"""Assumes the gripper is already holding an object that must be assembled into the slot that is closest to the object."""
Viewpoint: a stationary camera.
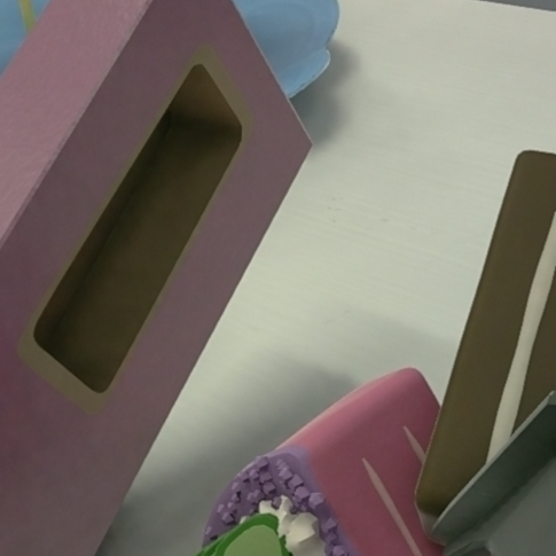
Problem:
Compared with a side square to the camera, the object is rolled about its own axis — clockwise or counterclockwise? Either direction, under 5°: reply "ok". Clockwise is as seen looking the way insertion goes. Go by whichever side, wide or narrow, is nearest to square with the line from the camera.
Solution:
Clockwise
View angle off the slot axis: 52°
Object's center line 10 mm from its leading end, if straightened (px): (525, 356)
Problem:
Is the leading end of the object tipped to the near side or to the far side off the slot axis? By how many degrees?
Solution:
Near side, 10°
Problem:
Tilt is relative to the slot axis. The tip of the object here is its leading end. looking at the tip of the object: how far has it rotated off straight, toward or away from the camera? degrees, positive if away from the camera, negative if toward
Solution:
-10°
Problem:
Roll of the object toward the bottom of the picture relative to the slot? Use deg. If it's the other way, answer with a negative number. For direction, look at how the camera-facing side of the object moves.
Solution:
1
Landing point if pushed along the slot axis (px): (150, 247)
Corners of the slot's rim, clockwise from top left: (195, 51), (248, 135), (102, 399), (27, 336)
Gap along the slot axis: 70.4 mm
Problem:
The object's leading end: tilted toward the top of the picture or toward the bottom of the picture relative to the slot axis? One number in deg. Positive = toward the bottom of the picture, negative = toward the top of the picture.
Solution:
3
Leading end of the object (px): (469, 340)
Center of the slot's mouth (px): (147, 226)
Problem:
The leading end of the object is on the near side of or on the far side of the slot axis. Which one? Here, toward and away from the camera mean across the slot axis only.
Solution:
Far side
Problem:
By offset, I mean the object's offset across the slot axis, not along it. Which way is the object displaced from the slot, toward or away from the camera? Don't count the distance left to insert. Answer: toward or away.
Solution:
away
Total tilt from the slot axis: 10°
